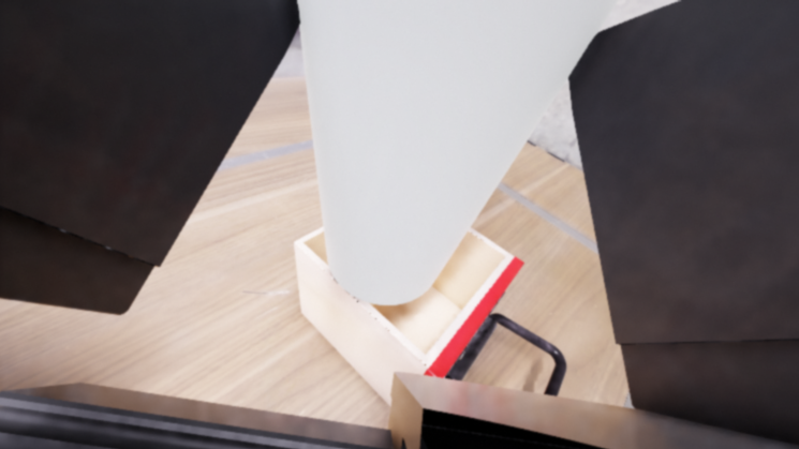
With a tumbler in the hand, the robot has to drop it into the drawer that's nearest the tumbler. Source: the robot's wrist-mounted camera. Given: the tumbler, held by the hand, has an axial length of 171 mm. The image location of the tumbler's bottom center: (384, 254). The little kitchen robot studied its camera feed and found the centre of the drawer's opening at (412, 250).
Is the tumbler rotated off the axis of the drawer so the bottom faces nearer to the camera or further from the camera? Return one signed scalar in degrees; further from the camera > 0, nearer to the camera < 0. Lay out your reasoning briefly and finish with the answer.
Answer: If it were straight, the tumbler would be seen about 41° from end-on
It's seen about 36° from end-on
Its upper end leans 41 - 36 = 5° nearer to the camera, so its bottom points further from the camera
Answer: 5
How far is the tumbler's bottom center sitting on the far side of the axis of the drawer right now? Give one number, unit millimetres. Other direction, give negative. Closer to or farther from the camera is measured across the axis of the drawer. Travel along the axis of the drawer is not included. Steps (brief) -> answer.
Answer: Bottom at (384, 254), drawer at (412, 250)
Gap along the axis ≈ 5.3 mm
Pushed straight in, it lands at (383, 259)
Its miss has a component of 17.2 px nearer to the camera
Scale that way ≈ 1.1 px/mm
Offset = 17.2 / 1.1 = 15.6 mm
Answer: -15.6
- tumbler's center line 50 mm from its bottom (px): (398, 199)
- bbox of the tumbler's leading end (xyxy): [327, 214, 438, 306]
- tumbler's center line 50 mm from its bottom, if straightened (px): (399, 194)
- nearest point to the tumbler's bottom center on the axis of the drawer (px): (413, 245)
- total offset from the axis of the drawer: 23.0 mm
